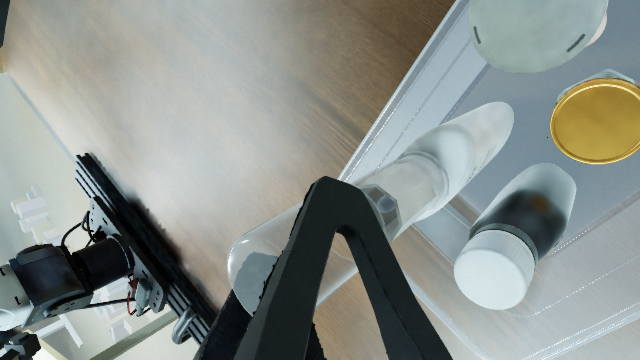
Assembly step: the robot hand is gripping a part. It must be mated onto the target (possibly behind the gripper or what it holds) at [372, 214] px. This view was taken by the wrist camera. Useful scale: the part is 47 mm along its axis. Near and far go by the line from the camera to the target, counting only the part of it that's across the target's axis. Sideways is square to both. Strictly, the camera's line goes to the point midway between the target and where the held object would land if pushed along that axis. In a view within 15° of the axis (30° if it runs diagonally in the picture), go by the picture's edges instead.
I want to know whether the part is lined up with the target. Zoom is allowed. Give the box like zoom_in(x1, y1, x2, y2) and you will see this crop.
zoom_in(220, 100, 470, 350)
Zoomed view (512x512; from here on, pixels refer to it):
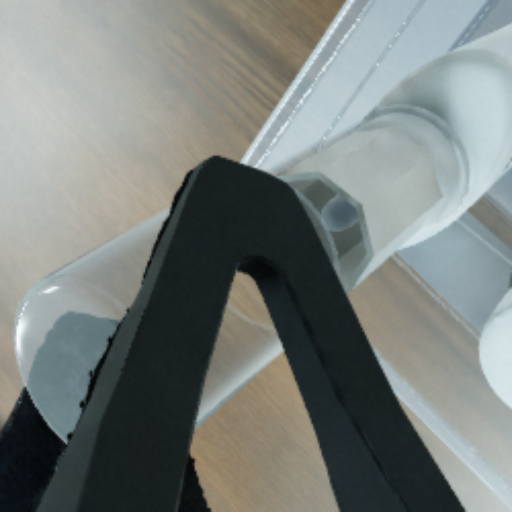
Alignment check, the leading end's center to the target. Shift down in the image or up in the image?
down
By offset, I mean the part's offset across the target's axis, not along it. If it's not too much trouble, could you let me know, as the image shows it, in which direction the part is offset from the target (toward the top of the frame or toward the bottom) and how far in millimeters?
Toward the top of the frame, 2 mm
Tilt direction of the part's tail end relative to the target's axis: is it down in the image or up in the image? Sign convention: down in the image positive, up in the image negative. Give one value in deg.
0.9
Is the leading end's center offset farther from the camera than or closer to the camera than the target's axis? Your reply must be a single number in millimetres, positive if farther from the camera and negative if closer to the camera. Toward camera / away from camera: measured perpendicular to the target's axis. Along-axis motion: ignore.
3
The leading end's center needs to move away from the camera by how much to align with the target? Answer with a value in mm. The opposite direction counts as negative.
-3
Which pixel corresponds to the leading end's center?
x=261, y=252
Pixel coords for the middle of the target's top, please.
x=311, y=233
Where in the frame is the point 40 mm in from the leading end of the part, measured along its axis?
x=114, y=357
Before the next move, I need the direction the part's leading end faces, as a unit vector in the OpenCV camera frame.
[0.58, -0.29, 0.76]
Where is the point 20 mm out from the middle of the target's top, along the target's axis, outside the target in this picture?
x=254, y=273
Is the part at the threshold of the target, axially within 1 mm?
no
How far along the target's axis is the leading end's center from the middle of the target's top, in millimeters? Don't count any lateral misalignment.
12 mm
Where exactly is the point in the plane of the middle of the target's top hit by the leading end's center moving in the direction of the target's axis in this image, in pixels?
x=294, y=230
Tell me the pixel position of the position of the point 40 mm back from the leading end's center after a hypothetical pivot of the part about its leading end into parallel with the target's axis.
x=111, y=354
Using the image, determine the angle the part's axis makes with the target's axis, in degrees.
0.9°
